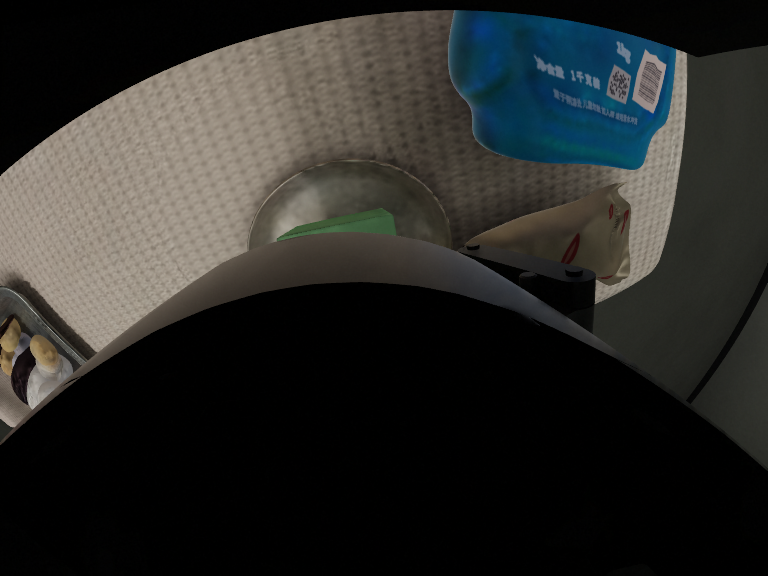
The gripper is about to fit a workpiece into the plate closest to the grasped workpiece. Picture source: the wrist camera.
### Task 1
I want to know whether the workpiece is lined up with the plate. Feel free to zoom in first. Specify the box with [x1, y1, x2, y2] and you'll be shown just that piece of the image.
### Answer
[120, 60, 480, 420]
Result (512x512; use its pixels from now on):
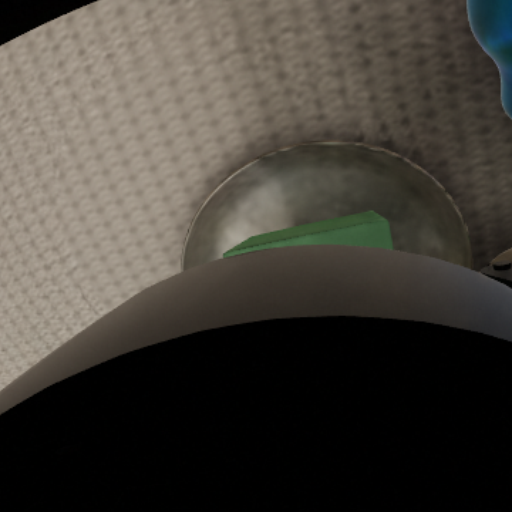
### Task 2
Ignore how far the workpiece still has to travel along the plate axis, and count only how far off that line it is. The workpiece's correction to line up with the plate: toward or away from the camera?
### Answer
Away
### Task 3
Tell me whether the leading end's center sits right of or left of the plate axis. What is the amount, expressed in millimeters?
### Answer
Left, 2.1 mm
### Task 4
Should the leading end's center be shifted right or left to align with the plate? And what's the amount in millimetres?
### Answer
Right, 2.1 mm
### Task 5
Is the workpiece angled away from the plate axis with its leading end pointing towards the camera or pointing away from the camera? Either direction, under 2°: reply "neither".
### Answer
Away
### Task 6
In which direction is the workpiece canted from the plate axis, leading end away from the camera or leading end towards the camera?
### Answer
Away
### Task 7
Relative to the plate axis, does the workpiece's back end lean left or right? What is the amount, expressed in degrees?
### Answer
Left, 1°
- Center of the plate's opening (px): (328, 287)
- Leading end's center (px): (323, 282)
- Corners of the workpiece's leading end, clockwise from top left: (249, 235), (374, 210), (394, 328), (277, 351)
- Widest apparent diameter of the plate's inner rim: 284 px
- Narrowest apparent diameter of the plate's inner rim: 243 px
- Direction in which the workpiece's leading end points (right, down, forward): [-0.10, -0.30, 0.95]
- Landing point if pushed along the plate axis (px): (321, 252)
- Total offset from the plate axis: 18.9 mm
